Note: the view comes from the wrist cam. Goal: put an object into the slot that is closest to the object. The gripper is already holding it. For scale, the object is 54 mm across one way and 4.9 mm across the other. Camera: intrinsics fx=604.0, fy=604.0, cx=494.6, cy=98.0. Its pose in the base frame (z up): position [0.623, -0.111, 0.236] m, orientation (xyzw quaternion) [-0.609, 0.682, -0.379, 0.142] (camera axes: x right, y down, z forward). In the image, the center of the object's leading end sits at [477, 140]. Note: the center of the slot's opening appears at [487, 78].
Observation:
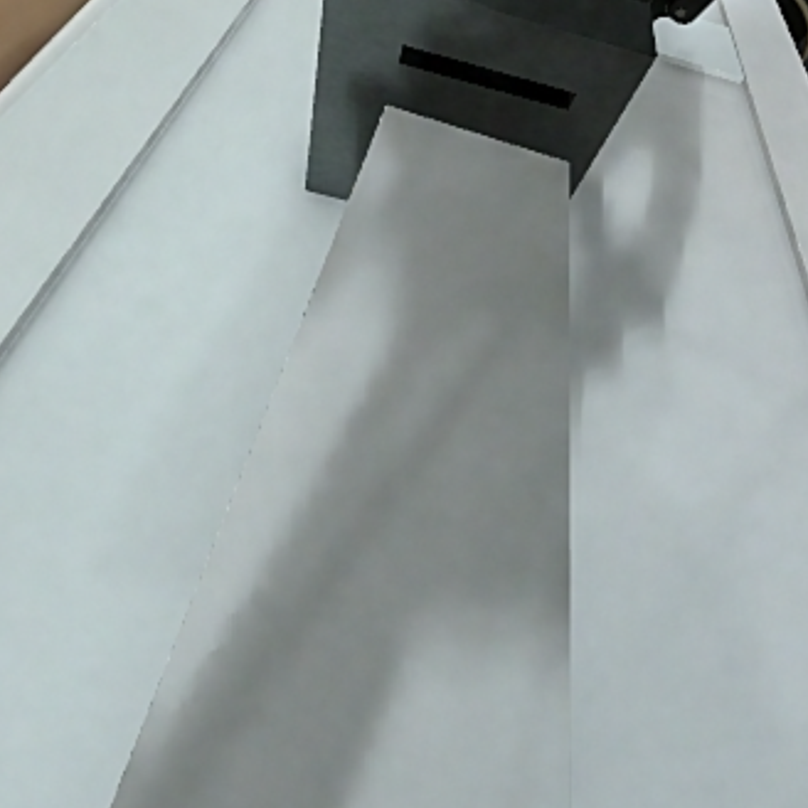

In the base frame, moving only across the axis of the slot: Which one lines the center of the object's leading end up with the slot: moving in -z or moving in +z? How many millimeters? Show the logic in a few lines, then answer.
Move right ≈ 0.1 mm, along [-0.32, -0.94, 0.14]
Move away from the camera ≈ 1.5 mm, along [-0.04, -0.13, -0.99]
z: 0.1 × 0.14 + 1.5 × -0.99 = -1.5 mm
So: 1.5 mm -z
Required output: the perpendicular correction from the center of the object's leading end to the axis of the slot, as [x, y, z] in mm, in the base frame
[-0.1, -0.3, -1.5]
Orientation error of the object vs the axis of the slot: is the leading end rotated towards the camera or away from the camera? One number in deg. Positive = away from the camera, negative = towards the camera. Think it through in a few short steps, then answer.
Leading end at [477, 140]
50 mm back along its center line: [449, 292]
If it were straight, that would be at [449, 304]
The difference has a component of 10.8 px towards the camera
At about 2.3 px/mm, that's 10.8 / 2.3 = 4.7 mm
Its back end leans asin(4.7 / 50) = 5° that way, so its leading end points away from the camera
So: 5
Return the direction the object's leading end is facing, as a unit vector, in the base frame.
[0.93, -0.35, -0.09]
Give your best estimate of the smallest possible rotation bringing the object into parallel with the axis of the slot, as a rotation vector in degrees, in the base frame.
[-2, -5, 1]
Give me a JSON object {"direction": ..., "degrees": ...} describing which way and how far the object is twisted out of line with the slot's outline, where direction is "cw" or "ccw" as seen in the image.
{"direction": "cw", "degrees": 2}
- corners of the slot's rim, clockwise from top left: [402, 44], [576, 93], [568, 110], [398, 63]
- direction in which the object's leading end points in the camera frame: [0.10, -0.60, 0.79]
